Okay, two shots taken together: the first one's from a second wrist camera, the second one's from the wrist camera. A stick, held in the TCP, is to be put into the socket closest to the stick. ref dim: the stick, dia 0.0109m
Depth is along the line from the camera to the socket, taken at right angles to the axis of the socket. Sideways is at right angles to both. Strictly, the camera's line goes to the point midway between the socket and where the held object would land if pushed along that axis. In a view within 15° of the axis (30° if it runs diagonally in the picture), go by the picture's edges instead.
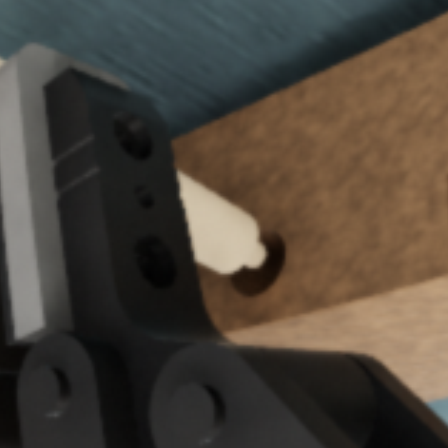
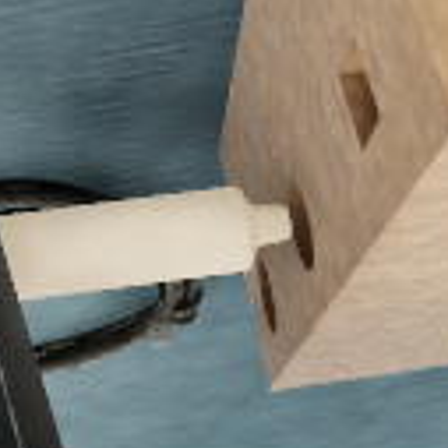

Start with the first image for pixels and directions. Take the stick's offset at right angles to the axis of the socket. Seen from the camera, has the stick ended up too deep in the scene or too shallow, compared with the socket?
Too shallow

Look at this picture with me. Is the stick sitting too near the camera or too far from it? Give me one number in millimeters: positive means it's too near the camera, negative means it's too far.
+1.4 mm

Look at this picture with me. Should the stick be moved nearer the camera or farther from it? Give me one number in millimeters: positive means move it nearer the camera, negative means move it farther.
-1.4 mm

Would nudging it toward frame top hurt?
Yes
